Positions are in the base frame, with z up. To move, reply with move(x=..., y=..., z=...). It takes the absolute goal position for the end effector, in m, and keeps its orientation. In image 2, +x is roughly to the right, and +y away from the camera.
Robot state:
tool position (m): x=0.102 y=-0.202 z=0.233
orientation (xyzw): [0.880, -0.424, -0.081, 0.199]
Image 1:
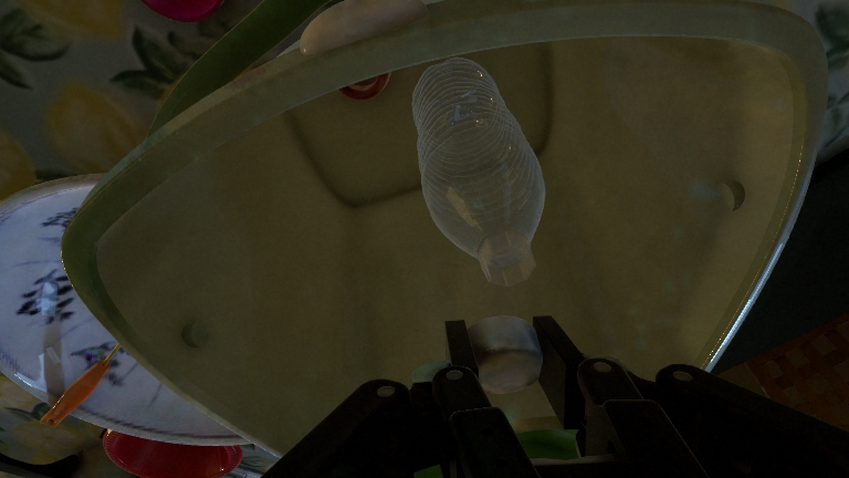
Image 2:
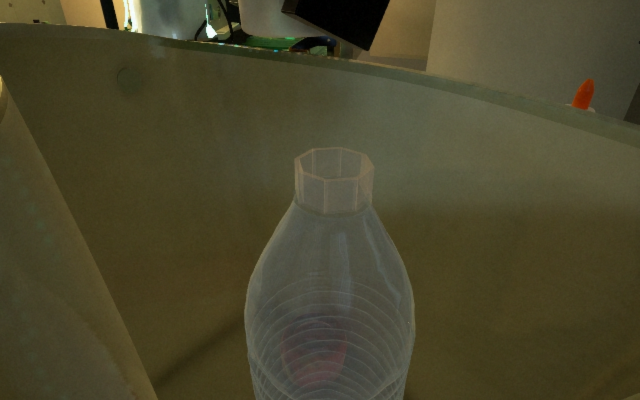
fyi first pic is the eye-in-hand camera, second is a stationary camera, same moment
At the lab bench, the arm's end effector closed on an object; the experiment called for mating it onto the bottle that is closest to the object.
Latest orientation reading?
[0.880, -0.424, -0.081, 0.199]
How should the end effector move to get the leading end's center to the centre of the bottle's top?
move(x=0.113, y=-0.207, z=0.199)
